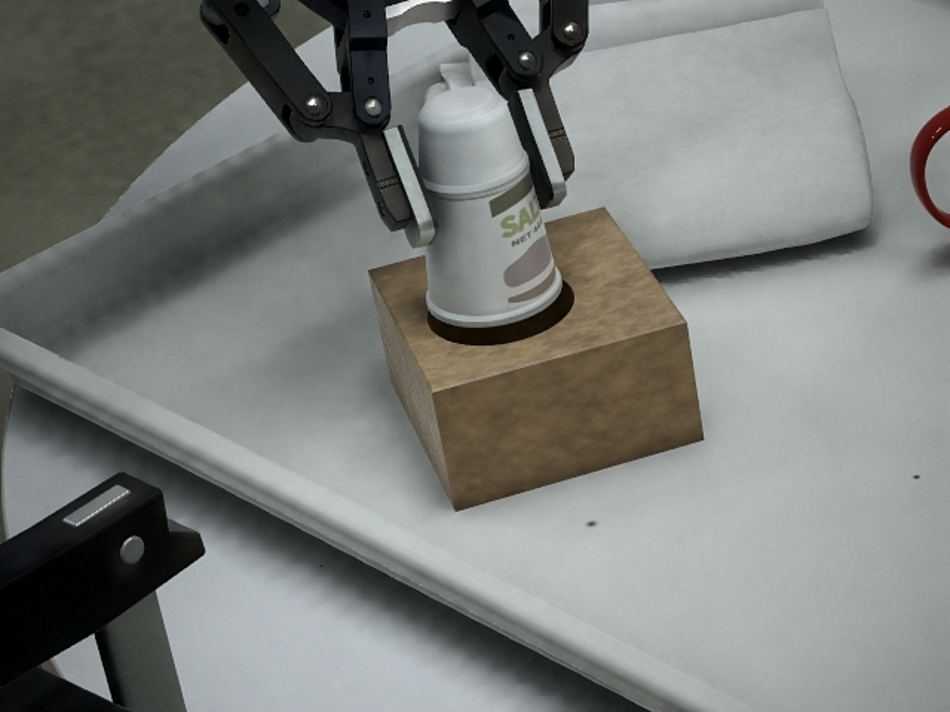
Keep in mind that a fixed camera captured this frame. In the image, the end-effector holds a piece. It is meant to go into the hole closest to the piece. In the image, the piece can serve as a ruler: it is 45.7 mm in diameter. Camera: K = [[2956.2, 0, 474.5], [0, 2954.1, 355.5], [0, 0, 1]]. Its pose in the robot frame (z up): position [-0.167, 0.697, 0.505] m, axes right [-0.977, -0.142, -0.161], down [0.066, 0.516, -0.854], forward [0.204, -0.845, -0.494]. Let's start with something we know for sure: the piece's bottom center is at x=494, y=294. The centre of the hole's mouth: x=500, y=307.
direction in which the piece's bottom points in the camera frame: [0.16, 0.86, 0.49]
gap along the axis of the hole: 0.0031 m
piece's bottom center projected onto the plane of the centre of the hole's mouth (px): x=496, y=302
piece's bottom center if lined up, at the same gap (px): x=499, y=299

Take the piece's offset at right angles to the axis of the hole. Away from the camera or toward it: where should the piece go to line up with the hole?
Toward it

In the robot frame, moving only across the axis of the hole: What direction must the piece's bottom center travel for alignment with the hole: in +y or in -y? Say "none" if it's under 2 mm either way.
+y

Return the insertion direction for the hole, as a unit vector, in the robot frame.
[0.00, 0.00, -1.00]

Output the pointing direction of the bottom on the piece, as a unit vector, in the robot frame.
[0.00, 0.01, -1.00]

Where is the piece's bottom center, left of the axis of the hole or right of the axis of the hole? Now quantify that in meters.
0.0012 m left

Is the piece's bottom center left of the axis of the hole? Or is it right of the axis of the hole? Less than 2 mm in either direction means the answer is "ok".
ok
